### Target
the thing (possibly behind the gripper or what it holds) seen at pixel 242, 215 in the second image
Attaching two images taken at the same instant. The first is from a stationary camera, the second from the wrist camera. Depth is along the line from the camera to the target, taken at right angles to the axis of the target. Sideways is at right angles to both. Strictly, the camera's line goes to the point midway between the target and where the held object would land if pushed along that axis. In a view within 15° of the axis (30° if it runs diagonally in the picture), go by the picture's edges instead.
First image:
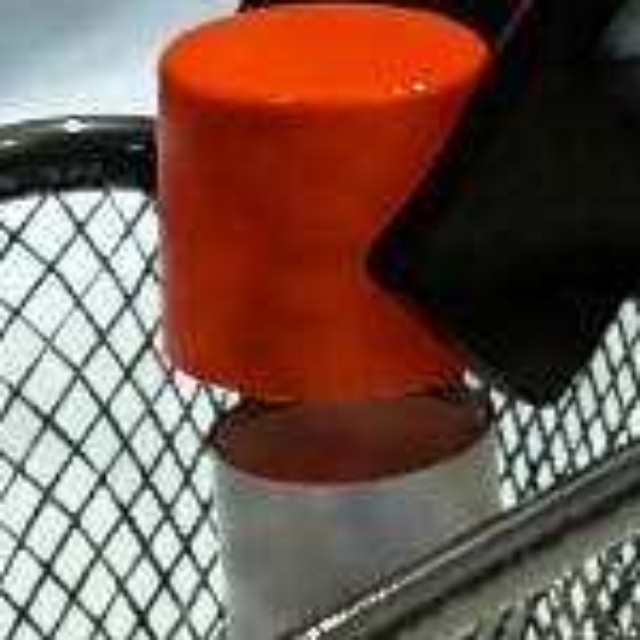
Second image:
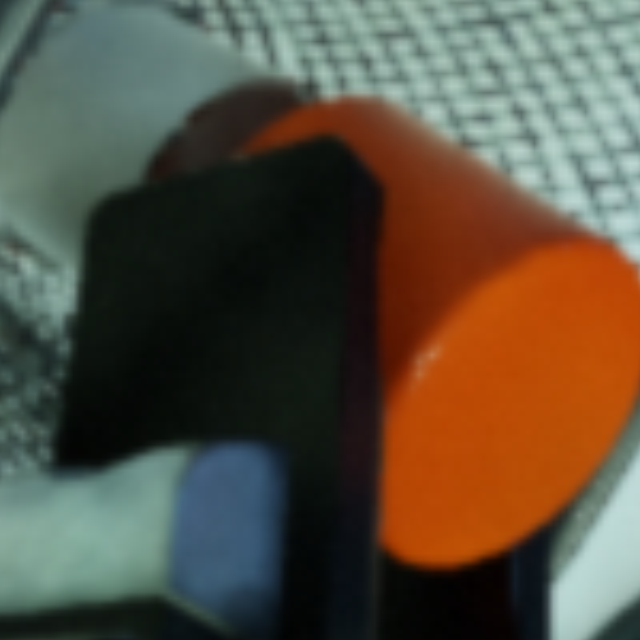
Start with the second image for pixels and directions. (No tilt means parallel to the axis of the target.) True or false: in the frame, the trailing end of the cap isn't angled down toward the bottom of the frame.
False
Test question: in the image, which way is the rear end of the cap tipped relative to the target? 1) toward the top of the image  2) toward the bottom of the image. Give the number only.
2
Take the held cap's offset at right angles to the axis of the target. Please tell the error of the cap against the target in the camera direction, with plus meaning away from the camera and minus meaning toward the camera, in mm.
+1.6 mm
